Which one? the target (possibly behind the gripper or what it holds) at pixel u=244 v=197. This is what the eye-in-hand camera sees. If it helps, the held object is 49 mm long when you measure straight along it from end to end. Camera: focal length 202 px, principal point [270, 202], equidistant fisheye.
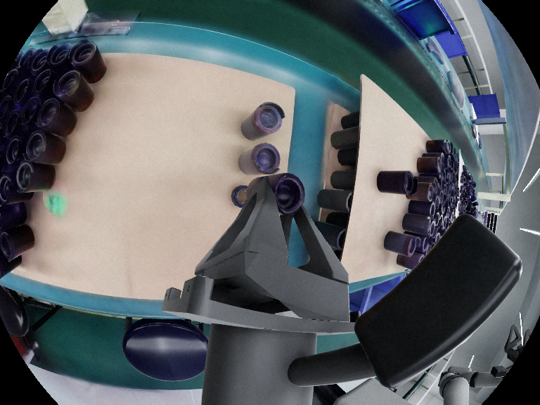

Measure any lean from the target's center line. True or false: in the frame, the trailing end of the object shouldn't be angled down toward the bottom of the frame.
False
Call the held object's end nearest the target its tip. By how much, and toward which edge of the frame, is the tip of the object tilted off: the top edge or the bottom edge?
4° toward the bottom edge
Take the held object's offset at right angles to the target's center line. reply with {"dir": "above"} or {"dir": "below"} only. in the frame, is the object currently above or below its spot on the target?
{"dir": "above"}
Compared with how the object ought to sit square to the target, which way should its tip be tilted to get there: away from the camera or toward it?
Away from the camera
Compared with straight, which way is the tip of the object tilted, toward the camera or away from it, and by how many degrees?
Toward the camera, 2°
